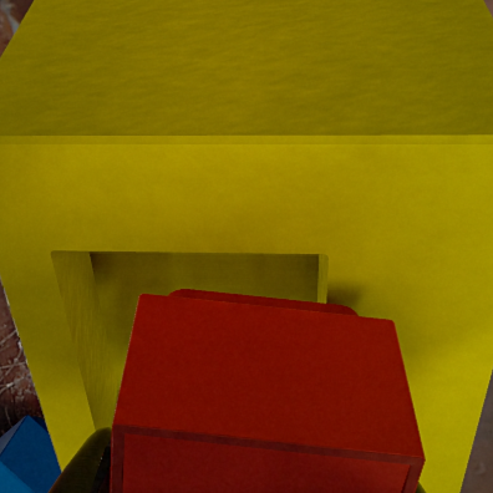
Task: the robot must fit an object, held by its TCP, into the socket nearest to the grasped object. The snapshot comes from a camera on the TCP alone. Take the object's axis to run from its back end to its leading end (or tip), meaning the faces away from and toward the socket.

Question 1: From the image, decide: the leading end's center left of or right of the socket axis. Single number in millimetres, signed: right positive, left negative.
7.3
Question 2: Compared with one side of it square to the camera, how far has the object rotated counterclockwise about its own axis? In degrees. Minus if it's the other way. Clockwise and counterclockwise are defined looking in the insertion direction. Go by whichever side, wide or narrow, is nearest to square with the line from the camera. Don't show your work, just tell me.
-5
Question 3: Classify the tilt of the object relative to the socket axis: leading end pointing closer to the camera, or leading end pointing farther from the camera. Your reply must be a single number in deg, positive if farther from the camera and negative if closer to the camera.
7
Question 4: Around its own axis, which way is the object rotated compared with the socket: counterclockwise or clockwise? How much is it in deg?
Clockwise, 7 degrees
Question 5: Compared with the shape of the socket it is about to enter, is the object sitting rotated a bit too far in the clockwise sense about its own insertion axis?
Yes
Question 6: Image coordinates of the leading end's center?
(247, 404)
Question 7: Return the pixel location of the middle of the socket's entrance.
(199, 375)
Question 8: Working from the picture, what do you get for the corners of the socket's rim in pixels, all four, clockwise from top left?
(49, 250), (328, 254), (317, 473), (104, 464)
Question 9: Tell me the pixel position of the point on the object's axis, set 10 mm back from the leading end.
(246, 468)
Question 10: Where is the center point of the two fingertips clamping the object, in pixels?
(244, 484)
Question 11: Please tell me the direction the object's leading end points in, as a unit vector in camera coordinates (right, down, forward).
[0.06, -0.46, 0.89]
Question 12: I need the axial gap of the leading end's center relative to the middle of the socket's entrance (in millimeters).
4.4 mm
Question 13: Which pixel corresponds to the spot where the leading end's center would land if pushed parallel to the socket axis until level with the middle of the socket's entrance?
(247, 378)
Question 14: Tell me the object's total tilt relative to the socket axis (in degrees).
7 degrees
